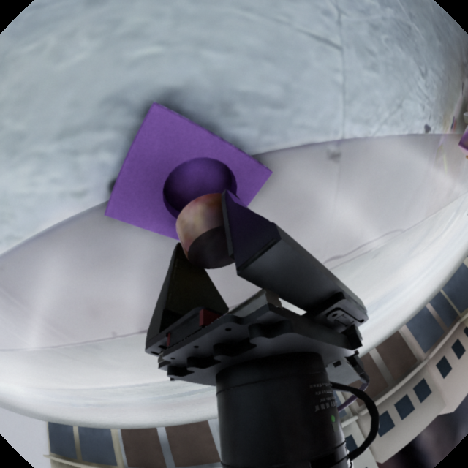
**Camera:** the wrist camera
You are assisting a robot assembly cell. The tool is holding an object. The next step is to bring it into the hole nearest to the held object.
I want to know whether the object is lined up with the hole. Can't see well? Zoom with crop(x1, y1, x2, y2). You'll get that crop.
crop(130, 80, 320, 270)
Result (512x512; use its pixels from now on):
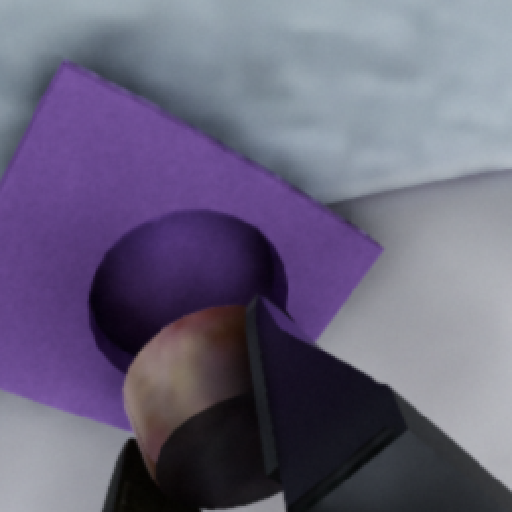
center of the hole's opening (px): (190, 306)
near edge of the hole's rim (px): (157, 215)
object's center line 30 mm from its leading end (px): (246, 456)
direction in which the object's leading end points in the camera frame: [-0.32, -0.72, 0.61]
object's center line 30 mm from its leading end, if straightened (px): (241, 444)
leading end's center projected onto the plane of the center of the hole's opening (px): (210, 359)
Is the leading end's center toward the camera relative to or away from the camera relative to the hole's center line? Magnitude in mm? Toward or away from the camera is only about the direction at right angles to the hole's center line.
away, 20 mm
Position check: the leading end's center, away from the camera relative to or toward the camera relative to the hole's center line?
away
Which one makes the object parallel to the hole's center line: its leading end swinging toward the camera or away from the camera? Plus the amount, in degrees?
away, 10 degrees
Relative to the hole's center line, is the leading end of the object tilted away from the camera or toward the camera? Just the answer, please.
toward
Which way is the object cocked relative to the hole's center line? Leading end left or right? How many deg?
0 degrees
